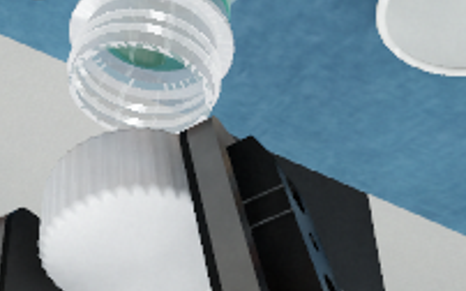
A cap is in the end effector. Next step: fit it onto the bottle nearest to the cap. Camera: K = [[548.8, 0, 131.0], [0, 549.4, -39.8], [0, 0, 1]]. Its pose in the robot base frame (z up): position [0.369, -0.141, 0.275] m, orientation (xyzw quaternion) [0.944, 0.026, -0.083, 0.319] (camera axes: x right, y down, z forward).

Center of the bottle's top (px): (139, 94)
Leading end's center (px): (135, 192)
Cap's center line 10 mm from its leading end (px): (137, 238)
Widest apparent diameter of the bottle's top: 147 px
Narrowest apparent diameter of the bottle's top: 94 px
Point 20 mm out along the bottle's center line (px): (121, 183)
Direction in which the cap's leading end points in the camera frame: [-0.04, -0.47, 0.88]
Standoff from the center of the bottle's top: 13 mm
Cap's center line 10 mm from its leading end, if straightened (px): (126, 242)
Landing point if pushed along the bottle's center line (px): (145, 138)
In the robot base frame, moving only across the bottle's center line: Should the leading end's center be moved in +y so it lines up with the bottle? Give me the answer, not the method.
Yes
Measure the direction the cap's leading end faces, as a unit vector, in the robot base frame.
[-0.21, -0.16, -0.96]
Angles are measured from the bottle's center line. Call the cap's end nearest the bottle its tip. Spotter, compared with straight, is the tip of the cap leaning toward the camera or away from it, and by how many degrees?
Away from the camera, 10°
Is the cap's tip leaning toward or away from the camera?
It's leaning away from the camera.
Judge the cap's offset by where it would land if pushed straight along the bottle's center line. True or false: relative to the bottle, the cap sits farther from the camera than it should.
True
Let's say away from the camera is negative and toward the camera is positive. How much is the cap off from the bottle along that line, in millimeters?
-15 mm
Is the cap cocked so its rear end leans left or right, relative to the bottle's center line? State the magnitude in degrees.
Right, 11°
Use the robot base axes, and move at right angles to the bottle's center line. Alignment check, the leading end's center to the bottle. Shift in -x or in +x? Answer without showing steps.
-x
